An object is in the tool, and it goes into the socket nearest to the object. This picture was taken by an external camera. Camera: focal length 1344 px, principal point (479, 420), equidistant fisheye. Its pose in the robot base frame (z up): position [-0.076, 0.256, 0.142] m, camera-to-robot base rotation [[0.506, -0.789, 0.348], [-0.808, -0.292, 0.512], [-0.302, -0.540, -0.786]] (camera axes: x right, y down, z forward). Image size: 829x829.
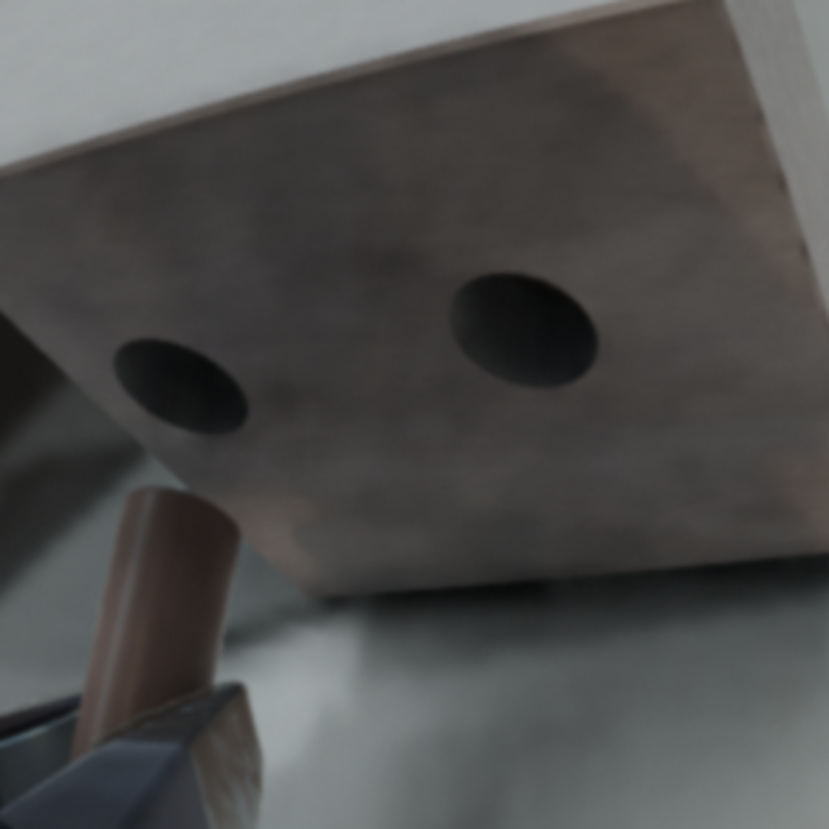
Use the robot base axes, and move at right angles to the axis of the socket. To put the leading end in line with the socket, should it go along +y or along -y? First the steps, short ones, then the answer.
Move right ≈ -3.8 mm, along [0.35, -0.73, -0.58]
Move farther from the camera ≈ -10.1 mm, along [-0.25, 0.53, -0.81]
y: -3.8 × -0.73 + -10.1 × 0.53 = -2.6 mm
Answer: -y
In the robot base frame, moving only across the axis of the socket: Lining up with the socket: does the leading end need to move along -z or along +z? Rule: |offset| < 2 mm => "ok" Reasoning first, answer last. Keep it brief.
Move right ≈ -3.8 mm, along [0.35, -0.73, -0.58]
Move farther from the camera ≈ -10.1 mm, along [-0.25, 0.53, -0.81]
z: -3.8 × -0.58 + -10.1 × -0.81 = 10.4 mm
Answer: +z
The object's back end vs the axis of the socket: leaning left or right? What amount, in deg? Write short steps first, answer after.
Leading end at (184, 515)
20 mm back along its center line: (151, 686)
If it were straight, that would be at (145, 681)
The difference has a component of 7.2 px right
At about 9.44 px/mm, that's 7.2 / 9.44 = 0.8 mm
Its back end leans asin(0.8 / 20) = 2° that way, so its leading end points left
Answer: right, 2°
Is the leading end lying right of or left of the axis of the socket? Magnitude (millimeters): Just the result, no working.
right, 3.8 mm
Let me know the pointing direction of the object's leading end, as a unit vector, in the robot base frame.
[0.90, 0.42, 0.07]
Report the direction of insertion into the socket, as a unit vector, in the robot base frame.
[0.90, 0.43, 0.00]
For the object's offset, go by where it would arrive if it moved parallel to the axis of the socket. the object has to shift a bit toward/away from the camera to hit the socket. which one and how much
toward, 10.1 mm
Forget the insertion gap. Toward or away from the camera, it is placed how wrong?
Too far away from the camera
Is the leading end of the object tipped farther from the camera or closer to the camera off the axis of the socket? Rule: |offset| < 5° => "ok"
ok
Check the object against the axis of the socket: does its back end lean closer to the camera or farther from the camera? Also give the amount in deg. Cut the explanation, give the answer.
farther, 4°
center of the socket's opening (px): (181, 389)
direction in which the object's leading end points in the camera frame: [0.09, -0.88, 0.47]
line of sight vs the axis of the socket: 59°
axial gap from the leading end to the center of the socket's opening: 9.7 mm
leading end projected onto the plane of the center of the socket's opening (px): (202, 441)
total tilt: 4°
